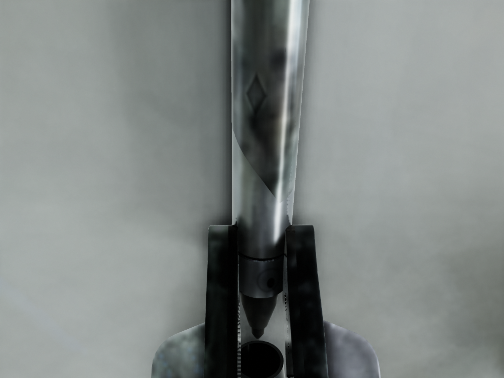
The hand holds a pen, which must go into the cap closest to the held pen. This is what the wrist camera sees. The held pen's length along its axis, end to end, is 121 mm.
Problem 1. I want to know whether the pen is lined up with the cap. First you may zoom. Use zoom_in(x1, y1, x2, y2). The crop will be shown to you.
zoom_in(200, 238, 340, 378)
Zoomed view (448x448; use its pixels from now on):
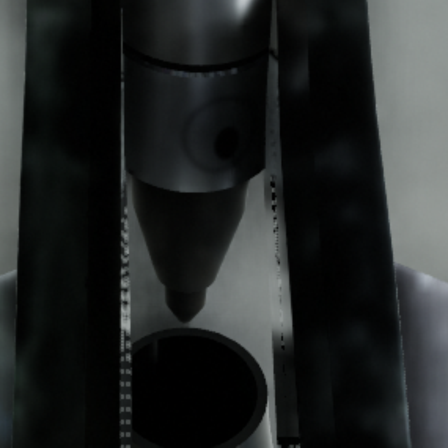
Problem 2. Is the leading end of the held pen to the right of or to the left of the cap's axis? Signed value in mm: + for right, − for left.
0
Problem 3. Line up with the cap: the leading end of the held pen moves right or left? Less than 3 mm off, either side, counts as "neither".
neither
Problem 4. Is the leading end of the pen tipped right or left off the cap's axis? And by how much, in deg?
1 degree left
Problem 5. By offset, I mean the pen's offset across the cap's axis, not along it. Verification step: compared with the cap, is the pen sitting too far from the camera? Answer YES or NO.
YES
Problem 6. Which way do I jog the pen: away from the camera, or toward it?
toward
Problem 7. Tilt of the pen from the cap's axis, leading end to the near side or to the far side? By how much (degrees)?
2 degrees to the far side
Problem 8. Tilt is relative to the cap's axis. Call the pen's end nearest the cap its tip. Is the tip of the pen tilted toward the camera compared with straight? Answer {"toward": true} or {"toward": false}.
{"toward": false}
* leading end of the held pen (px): (184, 318)
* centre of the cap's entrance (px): (186, 390)
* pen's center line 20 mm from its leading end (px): (190, 161)
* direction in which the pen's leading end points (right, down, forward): [-0.02, 0.86, 0.50]
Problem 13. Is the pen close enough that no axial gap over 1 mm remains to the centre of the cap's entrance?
no
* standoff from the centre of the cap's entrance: 7 mm
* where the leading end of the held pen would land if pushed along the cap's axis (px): (184, 369)
